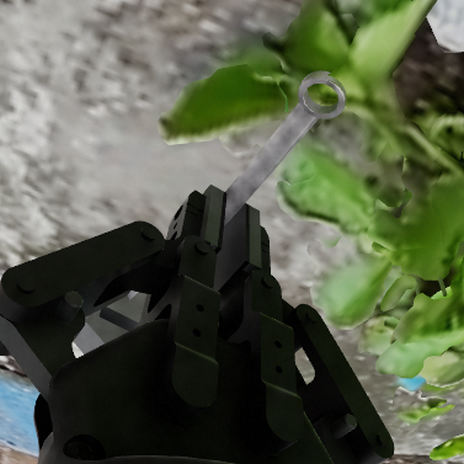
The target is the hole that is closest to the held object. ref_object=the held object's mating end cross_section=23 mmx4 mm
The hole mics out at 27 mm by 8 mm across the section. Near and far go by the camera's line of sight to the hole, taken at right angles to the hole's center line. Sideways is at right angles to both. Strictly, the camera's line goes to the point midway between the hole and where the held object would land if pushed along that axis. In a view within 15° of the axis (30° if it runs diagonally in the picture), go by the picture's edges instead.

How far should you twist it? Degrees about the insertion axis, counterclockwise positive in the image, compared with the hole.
+11
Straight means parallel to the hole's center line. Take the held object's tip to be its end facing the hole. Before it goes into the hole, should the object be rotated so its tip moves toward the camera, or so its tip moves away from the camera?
It should be rotated so its tip moves toward the camera.
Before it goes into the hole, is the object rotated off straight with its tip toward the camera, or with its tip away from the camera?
It's rotated with its tip away from the camera.
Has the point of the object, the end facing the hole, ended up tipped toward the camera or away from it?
Away from it
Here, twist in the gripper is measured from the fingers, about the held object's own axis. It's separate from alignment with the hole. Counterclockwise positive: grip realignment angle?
+10°
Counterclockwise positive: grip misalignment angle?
-10°
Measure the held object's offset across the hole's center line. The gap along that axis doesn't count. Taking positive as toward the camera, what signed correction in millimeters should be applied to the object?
+2.2 mm
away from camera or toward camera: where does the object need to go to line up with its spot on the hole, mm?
toward camera, 2.2 mm
